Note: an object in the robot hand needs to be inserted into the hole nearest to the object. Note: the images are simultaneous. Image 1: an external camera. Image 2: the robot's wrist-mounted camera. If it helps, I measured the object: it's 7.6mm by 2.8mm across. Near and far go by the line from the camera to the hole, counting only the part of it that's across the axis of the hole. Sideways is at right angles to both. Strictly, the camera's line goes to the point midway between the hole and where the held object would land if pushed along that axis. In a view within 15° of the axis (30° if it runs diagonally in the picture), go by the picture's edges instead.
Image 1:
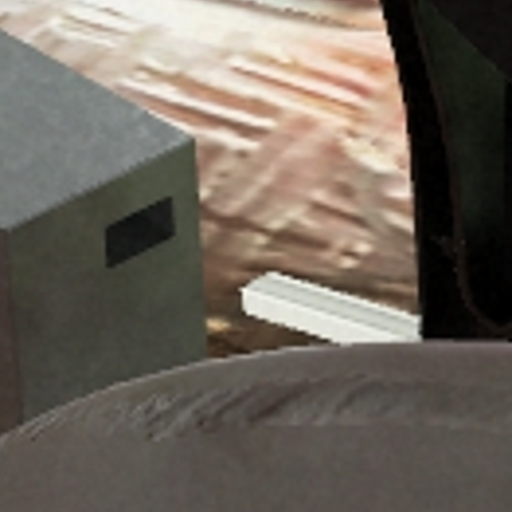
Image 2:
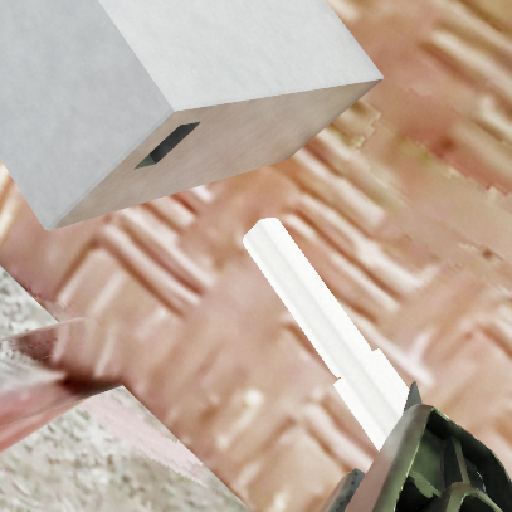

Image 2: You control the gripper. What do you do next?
Tilt the object's back end 10° farther from the camera, pivoting on its leading end. Move the object 4.1 mm left. Then slide it straight in.
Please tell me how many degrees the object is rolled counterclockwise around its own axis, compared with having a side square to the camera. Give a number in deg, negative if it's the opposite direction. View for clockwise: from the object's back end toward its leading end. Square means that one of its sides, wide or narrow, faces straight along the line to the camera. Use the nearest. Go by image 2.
31
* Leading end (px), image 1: (255, 291)
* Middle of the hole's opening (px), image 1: (139, 232)
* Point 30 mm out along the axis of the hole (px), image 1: (301, 328)
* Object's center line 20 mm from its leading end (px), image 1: (377, 329)
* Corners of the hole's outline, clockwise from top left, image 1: (103, 227), (172, 194), (175, 236), (107, 270)
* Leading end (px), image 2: (257, 227)
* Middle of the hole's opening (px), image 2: (167, 145)
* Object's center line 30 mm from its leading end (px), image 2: (383, 405)
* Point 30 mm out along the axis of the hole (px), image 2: (283, 315)
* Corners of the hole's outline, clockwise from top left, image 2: (132, 169), (179, 125), (202, 121), (156, 163)
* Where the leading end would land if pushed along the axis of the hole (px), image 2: (190, 129)
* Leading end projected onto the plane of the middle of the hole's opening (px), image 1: (162, 236)
